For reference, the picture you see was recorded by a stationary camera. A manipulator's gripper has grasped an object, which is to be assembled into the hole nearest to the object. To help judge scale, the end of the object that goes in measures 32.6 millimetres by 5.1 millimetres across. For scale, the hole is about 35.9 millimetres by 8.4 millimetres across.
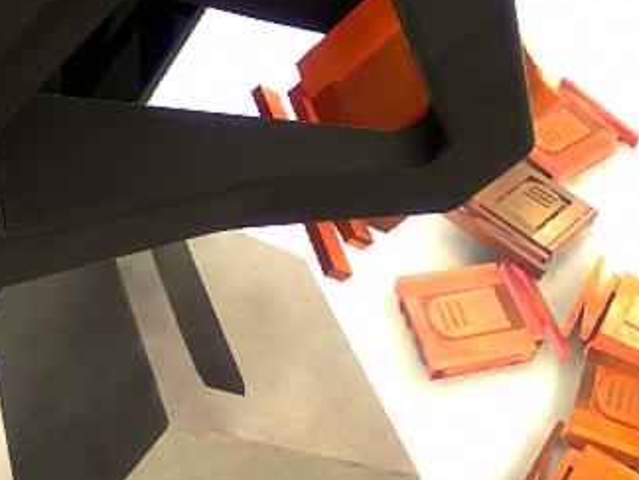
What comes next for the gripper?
Swing the object's tail end 10° left and 6° farther from the camera, pivoting on its leading end. Twist it 8° clockwise, as seen from its tail end. Move the object 1.1 mm left. Then guide it straight in.
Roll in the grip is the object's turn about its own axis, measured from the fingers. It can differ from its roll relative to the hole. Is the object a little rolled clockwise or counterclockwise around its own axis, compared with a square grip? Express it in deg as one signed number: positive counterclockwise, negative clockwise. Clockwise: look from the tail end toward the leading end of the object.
2
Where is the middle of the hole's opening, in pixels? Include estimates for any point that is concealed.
(190, 301)
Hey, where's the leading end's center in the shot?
(294, 182)
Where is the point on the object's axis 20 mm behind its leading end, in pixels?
(404, 90)
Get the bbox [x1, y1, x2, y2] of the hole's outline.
[143, 220, 245, 393]
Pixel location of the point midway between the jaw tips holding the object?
(443, 83)
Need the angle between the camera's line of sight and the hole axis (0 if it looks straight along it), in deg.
62°
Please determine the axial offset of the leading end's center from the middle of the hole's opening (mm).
23.5 mm
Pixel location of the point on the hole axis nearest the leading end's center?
(286, 179)
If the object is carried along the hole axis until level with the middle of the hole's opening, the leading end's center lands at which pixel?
(198, 303)
